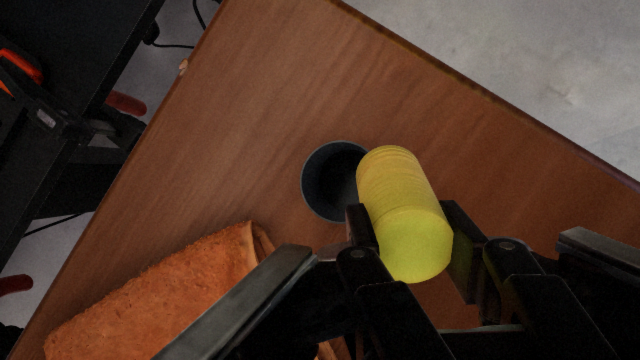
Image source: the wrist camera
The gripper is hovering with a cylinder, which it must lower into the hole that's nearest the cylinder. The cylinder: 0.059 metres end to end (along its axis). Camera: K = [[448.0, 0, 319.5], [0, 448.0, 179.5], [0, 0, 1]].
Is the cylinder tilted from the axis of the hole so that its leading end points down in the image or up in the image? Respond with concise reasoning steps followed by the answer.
Leading end at (388, 175)
50 mm back along its center line: (407, 234)
If it were straight, that would be at (389, 175)
The difference has a component of 59.6 px down in the image
At about 2.85 px/mm, that's 59.6 / 2.85 = 20.9 mm
Its tail end leans asin(20.9 / 50) = 25° that way, so its leading end points up in the image
=> up

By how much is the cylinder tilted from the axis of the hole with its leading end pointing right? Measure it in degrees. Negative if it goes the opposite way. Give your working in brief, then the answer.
Leading end at (388, 175)
50 mm back along its center line: (407, 234)
If it were straight, that would be at (389, 175)
The difference has a component of 18.3 px right
At about 2.89 px/mm, that's 18.3 / 2.89 = 6.3 mm
Its tail end leans asin(6.3 / 50) = 7° that way, so its leading end points left
=> -7

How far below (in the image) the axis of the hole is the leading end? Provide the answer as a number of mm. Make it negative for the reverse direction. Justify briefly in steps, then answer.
Leading end at (388, 175), hole at (340, 182)
Gap along the axis ≈ 25.7 mm
Pushed straight in, it lands at (387, 175)
Its miss has a component of 7.2 px up in the image
Scale that way ≈ 1.93 px/mm
Offset = 7.2 / 1.93 = 3.7 mm
=> -3.7
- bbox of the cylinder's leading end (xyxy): [355, 144, 420, 203]
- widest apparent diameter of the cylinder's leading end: 65 px
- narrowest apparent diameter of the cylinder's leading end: 58 px
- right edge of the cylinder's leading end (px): (420, 173)
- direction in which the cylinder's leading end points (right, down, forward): [0.00, -0.43, 0.90]
